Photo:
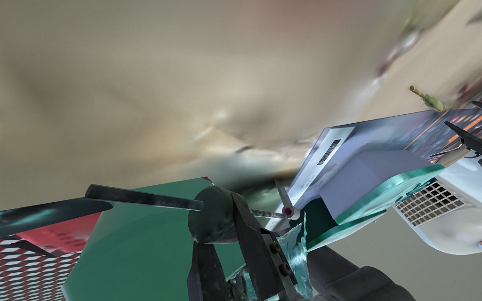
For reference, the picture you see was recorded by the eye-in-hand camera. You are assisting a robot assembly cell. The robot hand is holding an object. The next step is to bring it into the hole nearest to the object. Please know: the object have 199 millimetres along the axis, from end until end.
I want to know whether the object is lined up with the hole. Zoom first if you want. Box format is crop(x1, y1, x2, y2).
crop(230, 150, 330, 250)
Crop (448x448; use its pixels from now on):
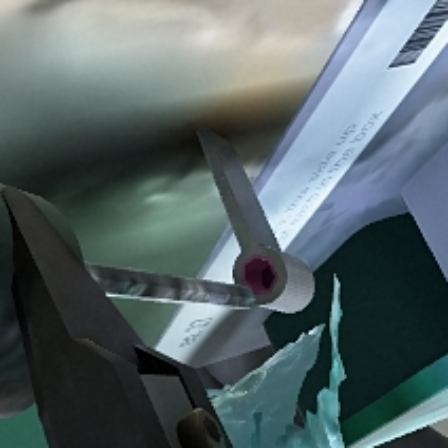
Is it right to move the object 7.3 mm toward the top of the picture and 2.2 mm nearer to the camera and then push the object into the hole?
Yes. It's already straight, so go ahead.
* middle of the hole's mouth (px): [259, 274]
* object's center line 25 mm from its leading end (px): [202, 286]
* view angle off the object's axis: 25.5°
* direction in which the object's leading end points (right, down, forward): [0.61, 0.38, 0.69]
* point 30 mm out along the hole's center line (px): [212, 259]
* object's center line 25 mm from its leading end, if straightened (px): [204, 287]
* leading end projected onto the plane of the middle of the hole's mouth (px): [247, 298]
